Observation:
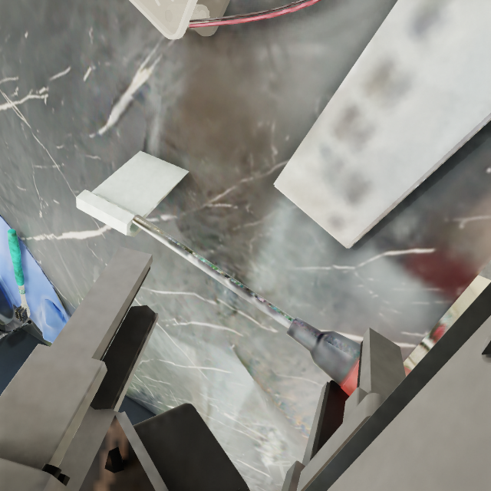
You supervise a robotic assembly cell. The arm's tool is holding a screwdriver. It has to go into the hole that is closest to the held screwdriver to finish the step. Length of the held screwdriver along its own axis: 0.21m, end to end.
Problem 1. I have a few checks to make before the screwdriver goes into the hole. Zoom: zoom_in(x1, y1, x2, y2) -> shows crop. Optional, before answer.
zoom_in(100, 170, 200, 270)
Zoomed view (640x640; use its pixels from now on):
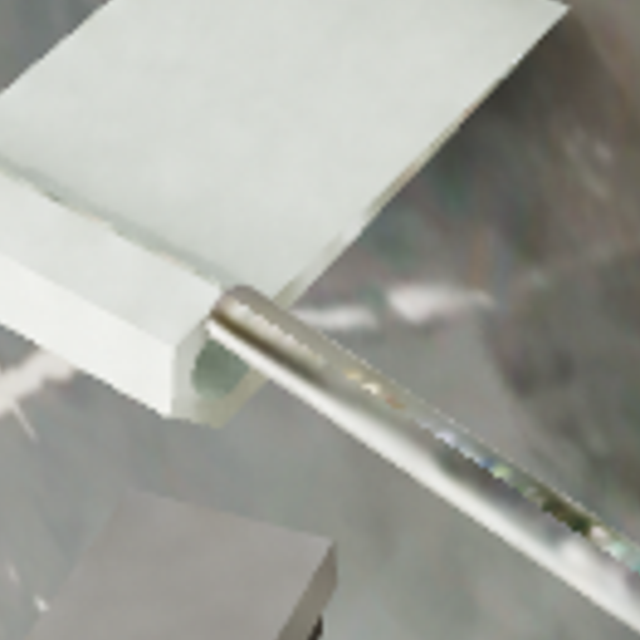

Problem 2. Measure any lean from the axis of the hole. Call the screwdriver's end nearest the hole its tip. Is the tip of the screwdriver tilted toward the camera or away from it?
toward

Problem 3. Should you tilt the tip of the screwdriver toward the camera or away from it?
away

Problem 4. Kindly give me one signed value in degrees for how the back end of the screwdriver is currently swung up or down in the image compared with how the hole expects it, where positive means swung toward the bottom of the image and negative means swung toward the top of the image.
+6°

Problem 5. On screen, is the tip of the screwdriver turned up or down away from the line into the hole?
up

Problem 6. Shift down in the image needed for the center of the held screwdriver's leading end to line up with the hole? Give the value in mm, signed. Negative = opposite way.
4

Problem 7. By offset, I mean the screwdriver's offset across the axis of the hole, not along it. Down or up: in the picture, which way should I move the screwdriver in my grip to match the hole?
down

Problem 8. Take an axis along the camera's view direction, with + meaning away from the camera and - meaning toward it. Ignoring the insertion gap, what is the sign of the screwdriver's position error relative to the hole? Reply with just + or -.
-

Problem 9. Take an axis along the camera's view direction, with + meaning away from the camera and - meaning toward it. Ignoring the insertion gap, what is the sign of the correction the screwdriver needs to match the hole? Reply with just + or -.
+

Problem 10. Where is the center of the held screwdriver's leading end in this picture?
(227,308)

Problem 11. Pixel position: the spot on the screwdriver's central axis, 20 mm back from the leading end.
(402,431)

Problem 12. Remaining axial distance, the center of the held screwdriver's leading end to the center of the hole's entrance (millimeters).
2 mm

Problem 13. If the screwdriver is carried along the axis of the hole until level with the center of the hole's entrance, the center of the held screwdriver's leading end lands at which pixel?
(210,299)

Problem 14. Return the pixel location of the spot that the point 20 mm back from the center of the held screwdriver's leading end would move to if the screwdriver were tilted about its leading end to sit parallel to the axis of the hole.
(409,404)

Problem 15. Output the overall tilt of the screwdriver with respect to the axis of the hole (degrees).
7°

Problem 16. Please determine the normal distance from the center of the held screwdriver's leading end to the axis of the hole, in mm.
7 mm
